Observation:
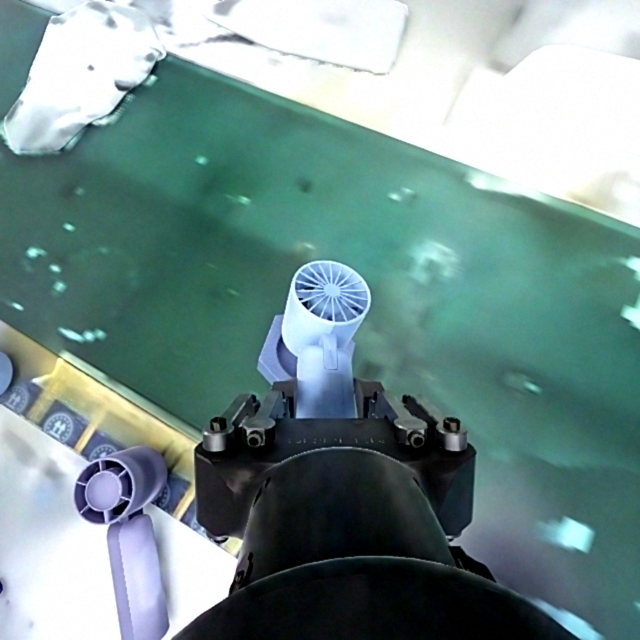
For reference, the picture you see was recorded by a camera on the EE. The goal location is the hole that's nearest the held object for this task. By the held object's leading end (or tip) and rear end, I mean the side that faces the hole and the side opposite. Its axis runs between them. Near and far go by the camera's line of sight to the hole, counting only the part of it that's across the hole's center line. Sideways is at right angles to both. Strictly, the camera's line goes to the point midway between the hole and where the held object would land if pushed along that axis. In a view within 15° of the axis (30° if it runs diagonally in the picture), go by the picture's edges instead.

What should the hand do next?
Swing the held object's rear end 8° nearer to the camera, pivoting on its leading end. Shift the held object 2.1 mm to the right. Then push it straight in.
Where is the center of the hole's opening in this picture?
[309, 350]
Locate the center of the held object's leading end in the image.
[314, 334]
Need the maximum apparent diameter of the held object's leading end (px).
66 px
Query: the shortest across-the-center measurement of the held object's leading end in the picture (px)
54 px
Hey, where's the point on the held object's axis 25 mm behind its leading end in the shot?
[321, 316]
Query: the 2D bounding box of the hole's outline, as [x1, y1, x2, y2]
[276, 321, 341, 382]
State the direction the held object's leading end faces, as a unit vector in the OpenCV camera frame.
[-0.23, 0.56, 0.80]
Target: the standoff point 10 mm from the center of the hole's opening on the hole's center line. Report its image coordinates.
[311, 346]
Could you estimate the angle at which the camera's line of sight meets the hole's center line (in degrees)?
24°
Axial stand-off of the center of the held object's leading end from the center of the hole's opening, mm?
31.6 mm
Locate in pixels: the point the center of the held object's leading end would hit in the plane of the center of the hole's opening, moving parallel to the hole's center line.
[307, 349]
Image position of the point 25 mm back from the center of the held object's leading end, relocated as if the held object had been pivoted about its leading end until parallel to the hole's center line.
[321, 320]
